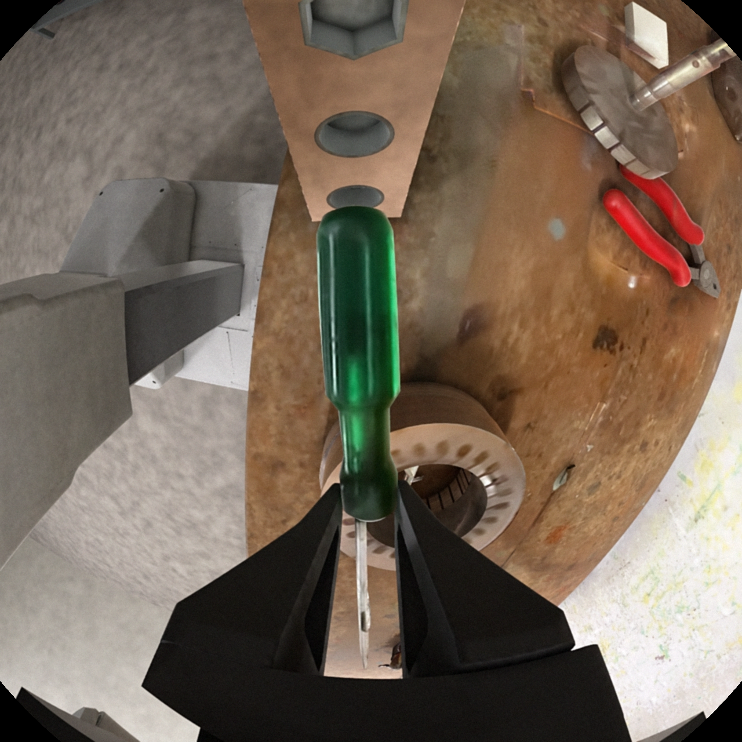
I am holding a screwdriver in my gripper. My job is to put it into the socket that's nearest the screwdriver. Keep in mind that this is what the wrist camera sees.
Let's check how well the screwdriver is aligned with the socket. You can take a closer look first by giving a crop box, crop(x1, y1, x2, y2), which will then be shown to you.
crop(160, 40, 610, 490)
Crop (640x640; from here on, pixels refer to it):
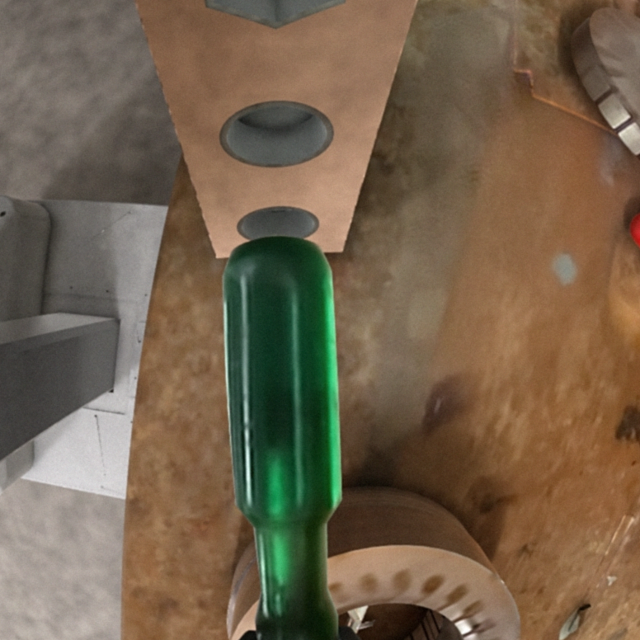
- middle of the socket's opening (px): (276, 136)
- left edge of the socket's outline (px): (226, 140)
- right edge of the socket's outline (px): (326, 135)
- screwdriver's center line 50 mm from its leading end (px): (285, 468)
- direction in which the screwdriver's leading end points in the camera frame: [-0.05, -0.99, -0.12]
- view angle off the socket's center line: 51°
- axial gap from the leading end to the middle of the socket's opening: 0.032 m
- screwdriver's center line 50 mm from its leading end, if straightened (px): (288, 469)
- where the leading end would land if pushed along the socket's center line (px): (270, 131)

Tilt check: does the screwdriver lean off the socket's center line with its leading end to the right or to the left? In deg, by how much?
right, 1°

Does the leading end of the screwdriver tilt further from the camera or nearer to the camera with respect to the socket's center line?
nearer

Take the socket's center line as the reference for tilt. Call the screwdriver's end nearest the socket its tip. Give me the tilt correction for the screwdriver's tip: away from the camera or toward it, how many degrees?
Away from the camera, 6°

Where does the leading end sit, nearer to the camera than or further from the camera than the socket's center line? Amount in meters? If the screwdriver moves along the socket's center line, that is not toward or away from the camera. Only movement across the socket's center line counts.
nearer, 0.003 m

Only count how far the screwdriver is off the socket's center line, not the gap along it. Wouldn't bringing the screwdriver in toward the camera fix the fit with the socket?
No
